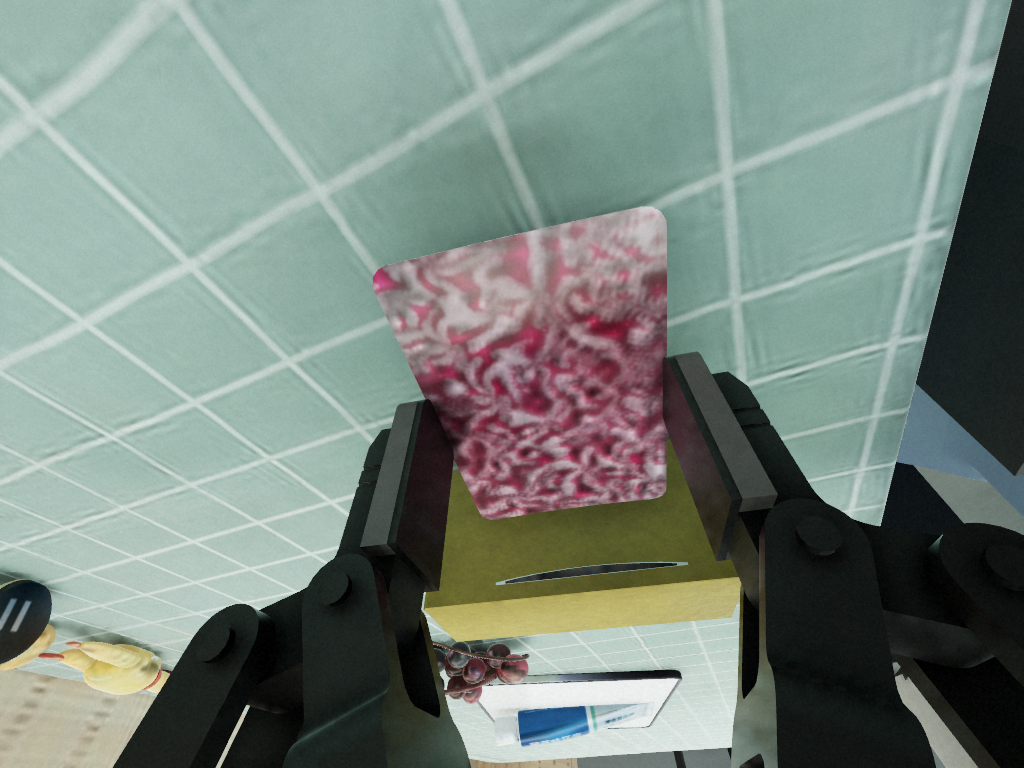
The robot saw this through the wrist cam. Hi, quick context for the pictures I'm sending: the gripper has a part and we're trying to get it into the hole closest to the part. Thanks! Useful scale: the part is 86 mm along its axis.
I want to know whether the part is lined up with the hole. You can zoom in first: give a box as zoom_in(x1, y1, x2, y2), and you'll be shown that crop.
zoom_in(400, 220, 910, 730)
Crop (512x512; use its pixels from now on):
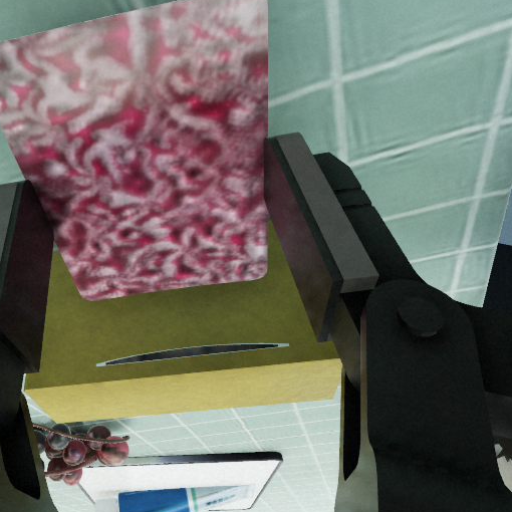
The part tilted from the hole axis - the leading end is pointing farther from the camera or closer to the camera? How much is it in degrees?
closer, 4.2°
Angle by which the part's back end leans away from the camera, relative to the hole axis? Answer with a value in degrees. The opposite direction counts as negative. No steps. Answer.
+4.2
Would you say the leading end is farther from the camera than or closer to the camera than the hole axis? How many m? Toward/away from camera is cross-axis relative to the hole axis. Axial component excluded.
farther, 0.0076 m
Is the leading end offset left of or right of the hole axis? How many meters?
left, 0.0005 m
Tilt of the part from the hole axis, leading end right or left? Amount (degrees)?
right, 0.1°
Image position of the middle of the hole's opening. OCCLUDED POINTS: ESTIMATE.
(189, 352)
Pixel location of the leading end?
(172, 289)
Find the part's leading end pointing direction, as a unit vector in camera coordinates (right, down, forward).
[0.22, 0.76, 0.61]
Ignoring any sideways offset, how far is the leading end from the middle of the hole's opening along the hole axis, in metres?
0.0285 m
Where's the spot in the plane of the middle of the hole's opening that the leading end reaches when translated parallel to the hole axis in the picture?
(182, 331)
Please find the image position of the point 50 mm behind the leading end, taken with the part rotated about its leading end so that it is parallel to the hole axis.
(146, 177)
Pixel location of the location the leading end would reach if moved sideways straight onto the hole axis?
(179, 312)
